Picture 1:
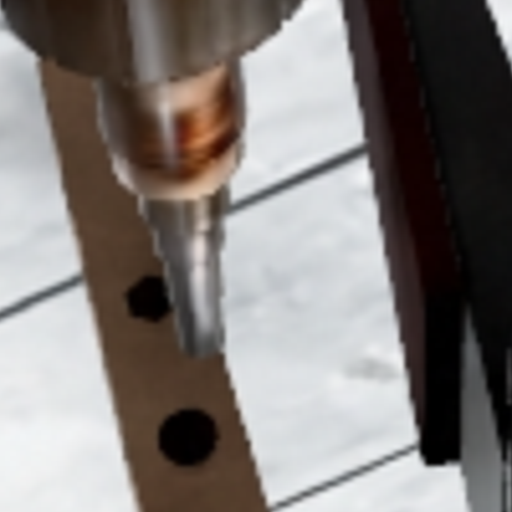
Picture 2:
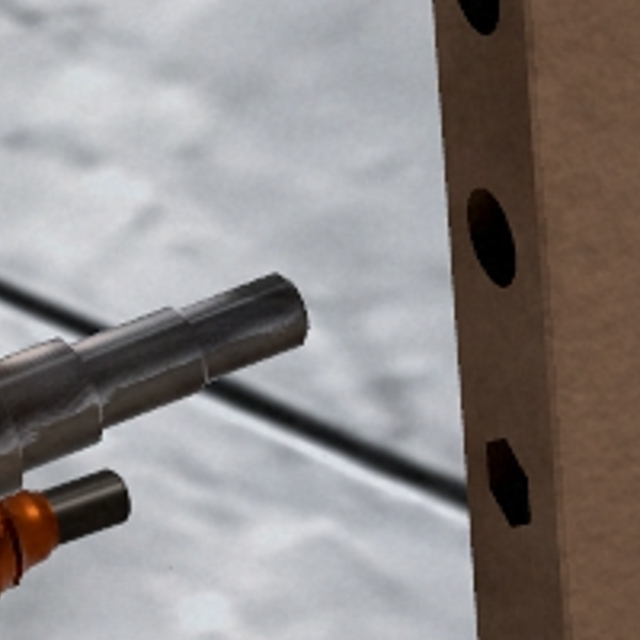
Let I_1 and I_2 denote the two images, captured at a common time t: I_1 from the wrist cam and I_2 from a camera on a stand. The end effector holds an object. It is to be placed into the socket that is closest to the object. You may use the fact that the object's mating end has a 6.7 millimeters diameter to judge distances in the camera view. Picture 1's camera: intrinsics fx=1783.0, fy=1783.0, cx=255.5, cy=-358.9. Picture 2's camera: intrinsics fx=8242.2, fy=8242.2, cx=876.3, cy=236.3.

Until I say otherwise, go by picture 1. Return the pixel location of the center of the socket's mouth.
(188, 436)
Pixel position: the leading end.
(202, 341)
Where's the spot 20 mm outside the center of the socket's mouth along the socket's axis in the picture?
(174, 345)
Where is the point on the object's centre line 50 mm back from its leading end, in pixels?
(164, 34)
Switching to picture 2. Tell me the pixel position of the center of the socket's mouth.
(491, 237)
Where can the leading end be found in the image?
(295, 306)
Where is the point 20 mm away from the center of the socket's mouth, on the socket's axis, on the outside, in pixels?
(247, 309)
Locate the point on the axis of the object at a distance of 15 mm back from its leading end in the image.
(111, 377)
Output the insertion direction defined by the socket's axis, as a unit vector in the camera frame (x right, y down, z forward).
[0.86, -0.26, 0.43]
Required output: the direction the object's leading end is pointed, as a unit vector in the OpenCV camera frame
[0.87, -0.34, 0.37]
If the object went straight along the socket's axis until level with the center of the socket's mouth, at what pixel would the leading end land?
(470, 254)
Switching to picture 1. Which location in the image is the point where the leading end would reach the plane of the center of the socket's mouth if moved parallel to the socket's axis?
(211, 406)
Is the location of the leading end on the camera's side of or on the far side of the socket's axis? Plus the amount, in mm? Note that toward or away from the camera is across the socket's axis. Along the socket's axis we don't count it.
far side, 3 mm
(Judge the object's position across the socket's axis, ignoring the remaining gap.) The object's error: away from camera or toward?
Away from the camera.
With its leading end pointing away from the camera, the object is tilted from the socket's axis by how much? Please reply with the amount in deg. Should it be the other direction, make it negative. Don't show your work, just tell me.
-6
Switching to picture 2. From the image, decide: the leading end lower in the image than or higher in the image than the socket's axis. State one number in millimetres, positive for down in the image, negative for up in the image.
1
